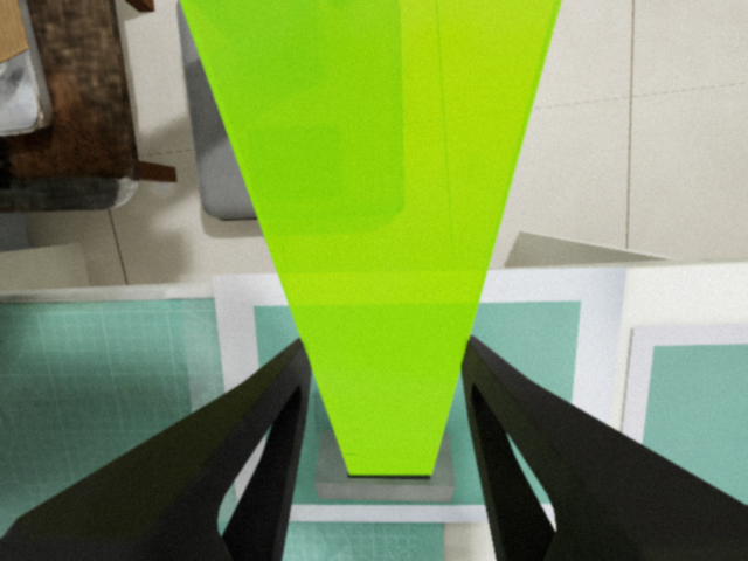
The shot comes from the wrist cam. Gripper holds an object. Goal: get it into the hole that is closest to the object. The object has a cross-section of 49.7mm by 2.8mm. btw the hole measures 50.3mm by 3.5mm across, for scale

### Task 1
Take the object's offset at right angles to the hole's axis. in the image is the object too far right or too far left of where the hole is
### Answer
too far right

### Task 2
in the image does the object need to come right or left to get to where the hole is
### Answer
left

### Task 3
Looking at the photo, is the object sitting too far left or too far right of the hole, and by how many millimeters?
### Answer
Too far right, 1 mm

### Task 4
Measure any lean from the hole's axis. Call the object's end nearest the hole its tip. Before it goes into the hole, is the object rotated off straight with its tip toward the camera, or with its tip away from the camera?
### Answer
It's rotated with its tip away from the camera.
